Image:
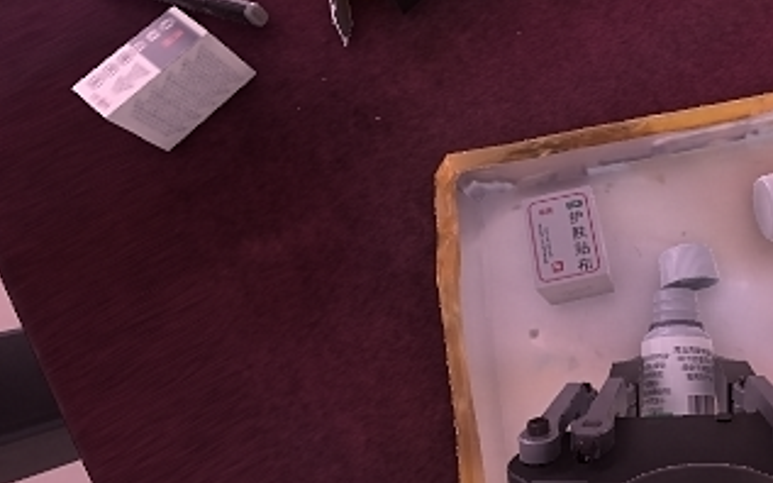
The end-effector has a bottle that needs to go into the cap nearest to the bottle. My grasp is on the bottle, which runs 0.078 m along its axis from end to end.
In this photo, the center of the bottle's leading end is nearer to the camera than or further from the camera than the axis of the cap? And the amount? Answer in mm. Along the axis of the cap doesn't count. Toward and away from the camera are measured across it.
Can't tell exactly from this view: somewhere between 5.0 mm nearer and 15.0 mm further. A closer look or another angle would help.
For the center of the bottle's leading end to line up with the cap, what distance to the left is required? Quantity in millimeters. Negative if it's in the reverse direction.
-8.4
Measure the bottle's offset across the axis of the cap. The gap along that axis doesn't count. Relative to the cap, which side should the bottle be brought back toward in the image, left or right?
Right
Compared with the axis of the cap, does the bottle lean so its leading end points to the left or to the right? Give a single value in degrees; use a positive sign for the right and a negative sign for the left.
7
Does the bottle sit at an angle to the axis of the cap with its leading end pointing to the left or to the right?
Right
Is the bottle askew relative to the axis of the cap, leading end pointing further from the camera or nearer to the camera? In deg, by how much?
4° further
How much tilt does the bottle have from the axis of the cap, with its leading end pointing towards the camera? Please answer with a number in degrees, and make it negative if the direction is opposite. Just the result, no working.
-4
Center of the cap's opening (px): [690, 284]
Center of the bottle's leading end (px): [675, 294]
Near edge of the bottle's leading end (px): [673, 287]
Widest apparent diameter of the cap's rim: 53 px
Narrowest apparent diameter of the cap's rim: 13 px
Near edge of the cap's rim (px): [690, 277]
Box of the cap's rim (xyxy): [665, 276, 716, 292]
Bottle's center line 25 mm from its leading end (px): [676, 344]
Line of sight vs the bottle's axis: 72°
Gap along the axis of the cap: 3.1 mm
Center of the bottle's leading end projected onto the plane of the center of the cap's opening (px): [674, 288]
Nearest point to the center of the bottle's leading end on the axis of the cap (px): [691, 290]
